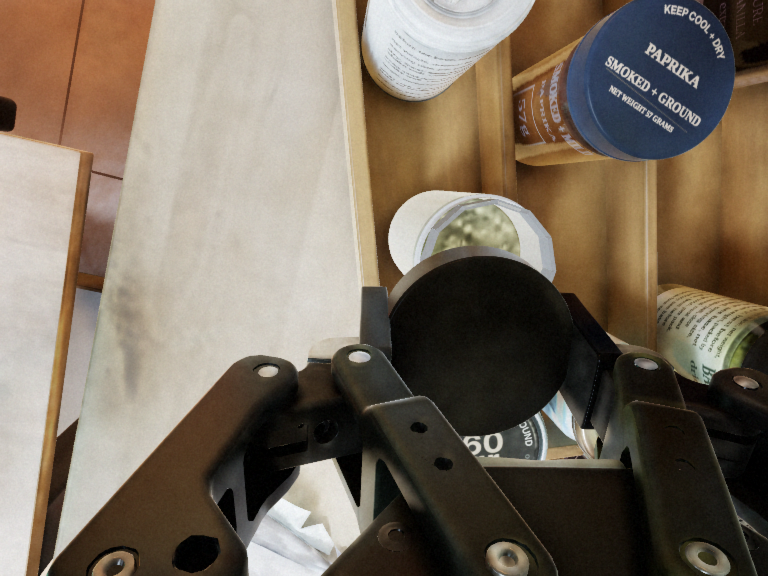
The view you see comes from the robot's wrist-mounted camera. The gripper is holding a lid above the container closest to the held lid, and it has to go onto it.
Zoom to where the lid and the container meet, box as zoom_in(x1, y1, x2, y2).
zoom_in(280, 110, 640, 470)
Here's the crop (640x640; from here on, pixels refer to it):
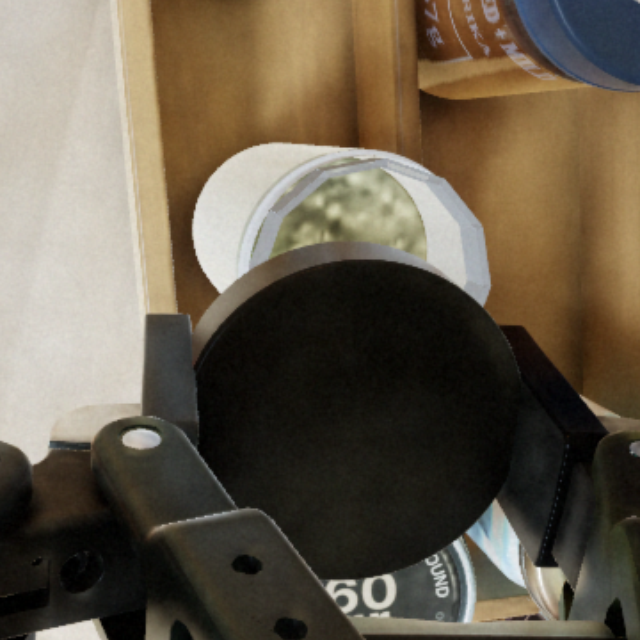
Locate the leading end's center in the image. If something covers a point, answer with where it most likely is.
(336, 398)
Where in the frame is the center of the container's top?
(374, 280)
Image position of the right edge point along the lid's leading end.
(495, 396)
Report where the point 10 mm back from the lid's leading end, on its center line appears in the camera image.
(349, 423)
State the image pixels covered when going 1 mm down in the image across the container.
5.3
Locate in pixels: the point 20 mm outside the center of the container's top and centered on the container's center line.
(407, 297)
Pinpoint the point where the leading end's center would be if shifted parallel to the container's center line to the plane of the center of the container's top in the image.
(297, 355)
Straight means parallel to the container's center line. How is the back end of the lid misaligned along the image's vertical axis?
Tilted down
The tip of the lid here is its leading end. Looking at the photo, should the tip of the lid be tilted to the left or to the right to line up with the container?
To the left.
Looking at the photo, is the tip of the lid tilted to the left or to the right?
To the right.
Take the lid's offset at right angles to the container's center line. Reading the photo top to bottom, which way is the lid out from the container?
Toward the bottom
